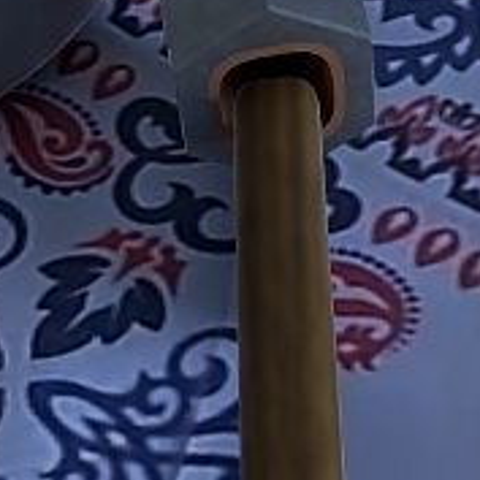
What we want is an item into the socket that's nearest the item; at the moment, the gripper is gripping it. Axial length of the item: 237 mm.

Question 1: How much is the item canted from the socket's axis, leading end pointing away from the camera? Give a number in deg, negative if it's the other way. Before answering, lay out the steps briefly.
If it were straight, the item would be seen about 44° from end-on
It's seen about 34° from end-on
Its back end leans 44 - 34 = 10° nearer to the camera, so its leading end points further from the camera
Answer: +10
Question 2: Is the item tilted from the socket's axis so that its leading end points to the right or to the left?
right
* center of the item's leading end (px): [276, 109]
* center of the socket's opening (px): [277, 99]
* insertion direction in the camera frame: [-0.16, -0.84, 0.53]
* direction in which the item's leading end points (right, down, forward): [-0.03, -0.75, 0.66]
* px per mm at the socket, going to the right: 12.0
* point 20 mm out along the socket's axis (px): [317, 277]
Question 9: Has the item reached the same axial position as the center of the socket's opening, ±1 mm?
yes
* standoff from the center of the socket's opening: 0.6 mm
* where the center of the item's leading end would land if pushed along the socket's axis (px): [275, 104]
